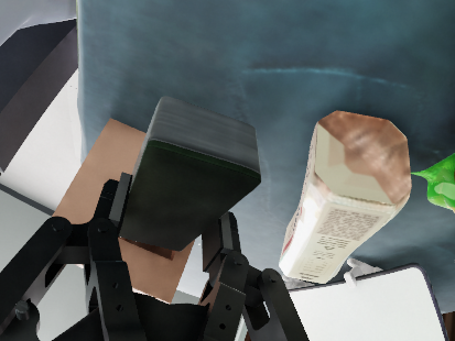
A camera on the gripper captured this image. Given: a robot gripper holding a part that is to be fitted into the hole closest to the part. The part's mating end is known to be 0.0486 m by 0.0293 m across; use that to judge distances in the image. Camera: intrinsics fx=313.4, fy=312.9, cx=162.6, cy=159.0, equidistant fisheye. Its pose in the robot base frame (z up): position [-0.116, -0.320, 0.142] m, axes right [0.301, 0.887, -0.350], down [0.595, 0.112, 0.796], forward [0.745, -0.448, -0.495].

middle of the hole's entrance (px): (148, 228)
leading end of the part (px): (150, 225)
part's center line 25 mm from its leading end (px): (159, 213)
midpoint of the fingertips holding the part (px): (169, 203)
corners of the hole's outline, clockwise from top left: (125, 196), (186, 224), (171, 261), (107, 232)
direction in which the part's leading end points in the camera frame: [-0.26, 0.51, 0.82]
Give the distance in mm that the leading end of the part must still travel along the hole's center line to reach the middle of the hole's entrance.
Hard to tell at this size: about 3 to 27 mm. A closer look would settle it.
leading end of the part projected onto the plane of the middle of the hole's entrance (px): (149, 228)
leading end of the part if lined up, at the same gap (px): (150, 225)
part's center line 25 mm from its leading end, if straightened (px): (158, 215)
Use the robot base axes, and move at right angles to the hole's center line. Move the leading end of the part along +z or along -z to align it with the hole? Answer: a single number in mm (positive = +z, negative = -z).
0.2
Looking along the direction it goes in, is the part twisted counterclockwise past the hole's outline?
Yes.
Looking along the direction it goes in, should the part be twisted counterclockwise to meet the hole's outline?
No.
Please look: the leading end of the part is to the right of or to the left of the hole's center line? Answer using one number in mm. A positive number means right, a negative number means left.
0.7
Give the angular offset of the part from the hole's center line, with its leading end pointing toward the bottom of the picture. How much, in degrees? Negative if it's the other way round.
4.6
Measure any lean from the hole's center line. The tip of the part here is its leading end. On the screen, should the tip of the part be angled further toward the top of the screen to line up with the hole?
Yes
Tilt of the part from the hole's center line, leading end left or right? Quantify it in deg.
2.6° left
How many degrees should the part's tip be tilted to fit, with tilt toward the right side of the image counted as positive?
2.6°
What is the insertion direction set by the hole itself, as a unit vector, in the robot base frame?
[0.85, -0.53, 0.00]
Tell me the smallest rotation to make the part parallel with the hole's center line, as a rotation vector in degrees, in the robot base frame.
[3, 4, 1]
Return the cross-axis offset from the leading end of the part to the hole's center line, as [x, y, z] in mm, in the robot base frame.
[-0.3, -0.5, 0.2]
